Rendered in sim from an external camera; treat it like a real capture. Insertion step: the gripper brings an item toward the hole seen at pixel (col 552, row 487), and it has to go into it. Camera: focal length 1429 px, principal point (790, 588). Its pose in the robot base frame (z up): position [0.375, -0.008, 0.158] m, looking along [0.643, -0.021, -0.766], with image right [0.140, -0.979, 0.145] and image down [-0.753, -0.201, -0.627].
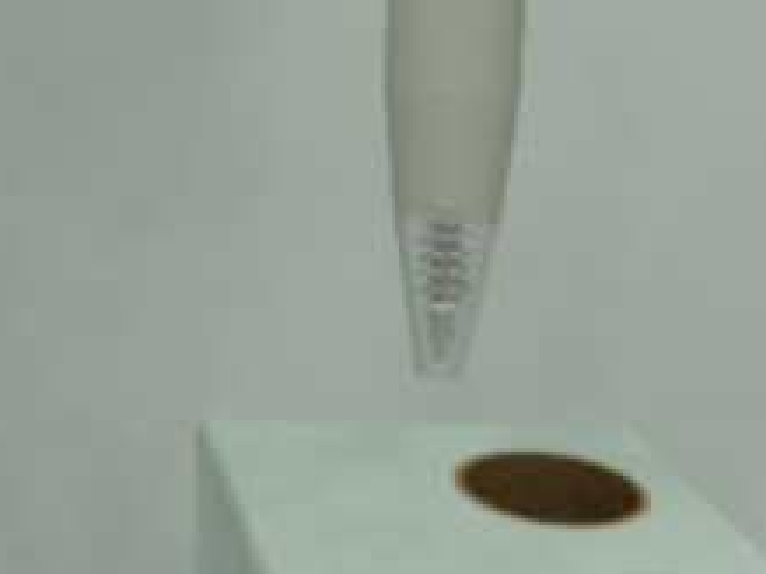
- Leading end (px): (439, 378)
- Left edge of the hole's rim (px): (462, 475)
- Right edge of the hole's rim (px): (640, 498)
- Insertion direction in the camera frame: [-0.19, 0.89, 0.41]
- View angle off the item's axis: 82 deg
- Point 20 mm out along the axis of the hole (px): (586, 239)
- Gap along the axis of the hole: 6.8 mm
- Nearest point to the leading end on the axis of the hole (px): (563, 407)
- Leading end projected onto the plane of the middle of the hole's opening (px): (432, 458)
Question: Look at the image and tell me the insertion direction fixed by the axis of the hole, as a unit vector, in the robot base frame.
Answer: [-0.44, 0.00, -0.90]
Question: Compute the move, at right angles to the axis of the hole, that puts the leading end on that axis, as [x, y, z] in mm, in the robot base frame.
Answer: [-0.7, -10.1, 0.4]
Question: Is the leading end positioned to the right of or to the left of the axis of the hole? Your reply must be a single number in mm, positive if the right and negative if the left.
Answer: -9.7
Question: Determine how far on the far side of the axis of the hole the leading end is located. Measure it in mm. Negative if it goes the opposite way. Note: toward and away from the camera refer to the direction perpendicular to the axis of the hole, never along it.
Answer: 2.9
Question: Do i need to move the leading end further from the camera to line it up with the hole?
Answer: No
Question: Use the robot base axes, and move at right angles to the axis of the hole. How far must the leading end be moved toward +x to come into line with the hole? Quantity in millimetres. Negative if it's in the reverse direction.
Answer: -0.7
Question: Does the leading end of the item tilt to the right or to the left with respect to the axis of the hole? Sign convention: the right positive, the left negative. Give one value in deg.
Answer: 3
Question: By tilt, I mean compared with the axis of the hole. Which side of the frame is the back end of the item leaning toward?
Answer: Left
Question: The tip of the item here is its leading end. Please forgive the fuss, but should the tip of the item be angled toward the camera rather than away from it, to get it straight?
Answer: No
